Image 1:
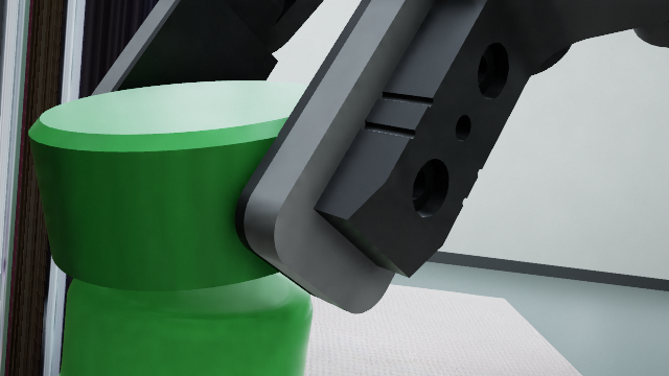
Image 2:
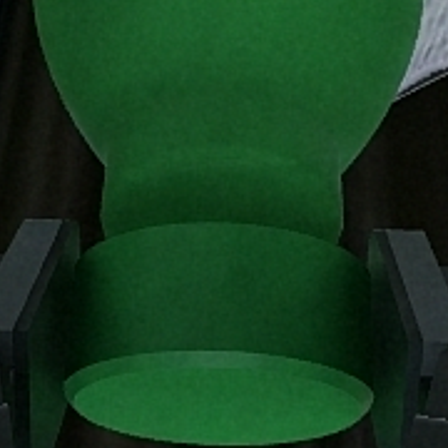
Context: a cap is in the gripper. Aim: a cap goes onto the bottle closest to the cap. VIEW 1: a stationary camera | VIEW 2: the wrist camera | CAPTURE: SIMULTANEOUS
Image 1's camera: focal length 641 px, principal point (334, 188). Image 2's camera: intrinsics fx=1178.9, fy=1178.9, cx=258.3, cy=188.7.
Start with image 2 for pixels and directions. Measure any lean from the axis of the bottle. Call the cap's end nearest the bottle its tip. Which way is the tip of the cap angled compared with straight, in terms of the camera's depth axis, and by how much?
Toward the camera, 14°
